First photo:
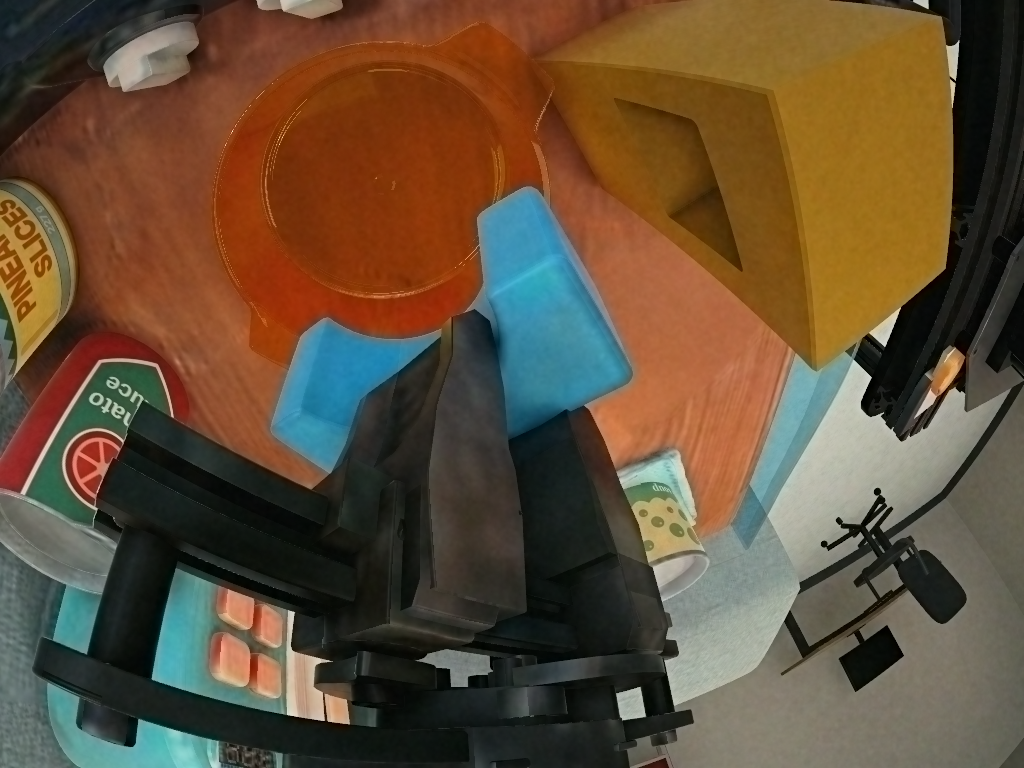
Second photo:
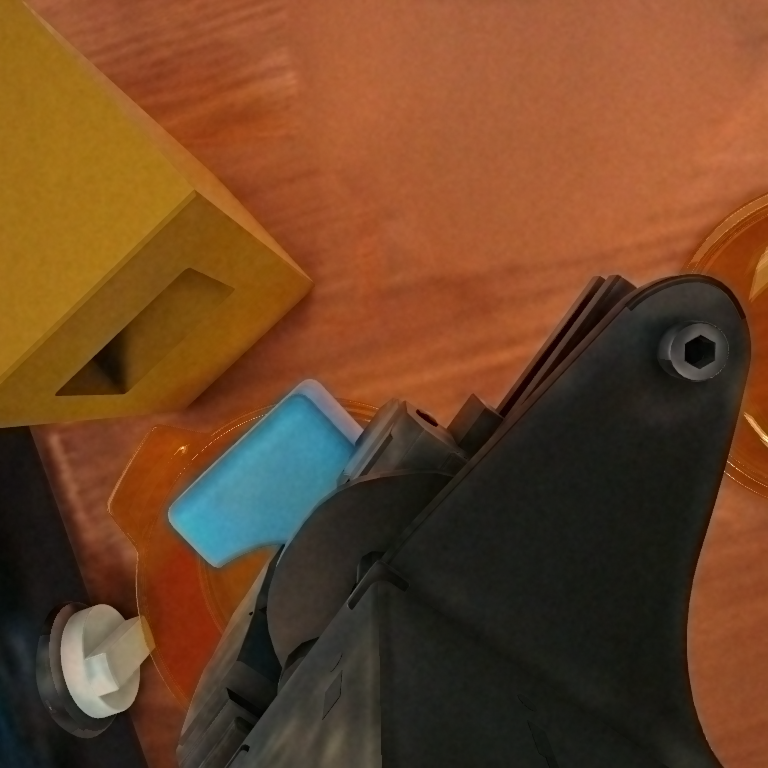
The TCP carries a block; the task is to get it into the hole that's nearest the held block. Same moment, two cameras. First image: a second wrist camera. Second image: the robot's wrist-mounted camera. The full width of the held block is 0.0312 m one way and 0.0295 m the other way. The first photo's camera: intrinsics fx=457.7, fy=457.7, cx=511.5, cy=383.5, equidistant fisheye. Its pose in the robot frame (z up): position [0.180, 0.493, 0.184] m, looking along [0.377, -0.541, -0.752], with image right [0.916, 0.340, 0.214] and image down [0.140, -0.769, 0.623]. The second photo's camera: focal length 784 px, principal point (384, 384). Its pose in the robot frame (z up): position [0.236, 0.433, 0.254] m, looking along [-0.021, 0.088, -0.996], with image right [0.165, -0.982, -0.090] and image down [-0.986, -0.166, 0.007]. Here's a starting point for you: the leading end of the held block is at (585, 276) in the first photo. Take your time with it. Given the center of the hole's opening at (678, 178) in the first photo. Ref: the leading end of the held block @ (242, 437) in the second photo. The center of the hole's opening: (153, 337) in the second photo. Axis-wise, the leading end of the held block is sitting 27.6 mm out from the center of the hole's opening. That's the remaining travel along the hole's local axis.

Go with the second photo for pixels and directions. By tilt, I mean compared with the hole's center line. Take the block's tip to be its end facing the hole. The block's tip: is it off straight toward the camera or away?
Toward, by 8°.

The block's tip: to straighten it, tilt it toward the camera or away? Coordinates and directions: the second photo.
Away, by 8°.

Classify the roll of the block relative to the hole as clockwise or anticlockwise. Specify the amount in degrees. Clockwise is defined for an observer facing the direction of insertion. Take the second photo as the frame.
0 degrees

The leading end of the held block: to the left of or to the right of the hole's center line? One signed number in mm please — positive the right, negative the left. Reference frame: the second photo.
0

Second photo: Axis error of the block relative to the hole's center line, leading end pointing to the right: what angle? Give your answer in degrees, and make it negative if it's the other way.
-2

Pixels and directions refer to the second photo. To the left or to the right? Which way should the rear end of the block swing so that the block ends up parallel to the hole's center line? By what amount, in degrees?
2 degrees left

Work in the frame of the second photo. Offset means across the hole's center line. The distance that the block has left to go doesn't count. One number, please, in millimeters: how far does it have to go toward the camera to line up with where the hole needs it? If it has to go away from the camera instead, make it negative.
-9 mm

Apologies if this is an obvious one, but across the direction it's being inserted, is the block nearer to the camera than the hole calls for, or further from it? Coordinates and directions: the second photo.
nearer

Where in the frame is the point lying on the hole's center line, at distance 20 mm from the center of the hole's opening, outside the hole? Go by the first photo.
(597, 227)

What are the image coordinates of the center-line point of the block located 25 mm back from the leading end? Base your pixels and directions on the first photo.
(471, 338)

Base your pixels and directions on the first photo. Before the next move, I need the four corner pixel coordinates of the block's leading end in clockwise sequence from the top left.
(533, 181), (598, 290), (638, 381), (564, 252)

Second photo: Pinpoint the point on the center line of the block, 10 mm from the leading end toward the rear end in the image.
(280, 477)

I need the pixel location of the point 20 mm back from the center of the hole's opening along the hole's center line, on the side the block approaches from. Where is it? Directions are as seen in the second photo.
(221, 412)

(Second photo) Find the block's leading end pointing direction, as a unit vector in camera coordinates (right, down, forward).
[-0.68, -0.73, -0.08]

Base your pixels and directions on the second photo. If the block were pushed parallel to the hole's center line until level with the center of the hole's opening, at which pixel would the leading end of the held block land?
(142, 326)

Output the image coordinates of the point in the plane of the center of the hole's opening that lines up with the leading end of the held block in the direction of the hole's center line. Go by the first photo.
(706, 201)

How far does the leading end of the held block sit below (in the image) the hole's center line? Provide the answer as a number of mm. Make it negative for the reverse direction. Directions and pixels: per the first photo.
7

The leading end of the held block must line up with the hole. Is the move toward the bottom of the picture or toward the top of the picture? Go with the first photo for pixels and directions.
Up

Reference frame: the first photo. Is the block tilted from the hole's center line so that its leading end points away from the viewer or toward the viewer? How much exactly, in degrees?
7 degrees toward

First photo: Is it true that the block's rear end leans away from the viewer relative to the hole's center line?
Yes

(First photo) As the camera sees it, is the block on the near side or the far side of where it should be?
the near side
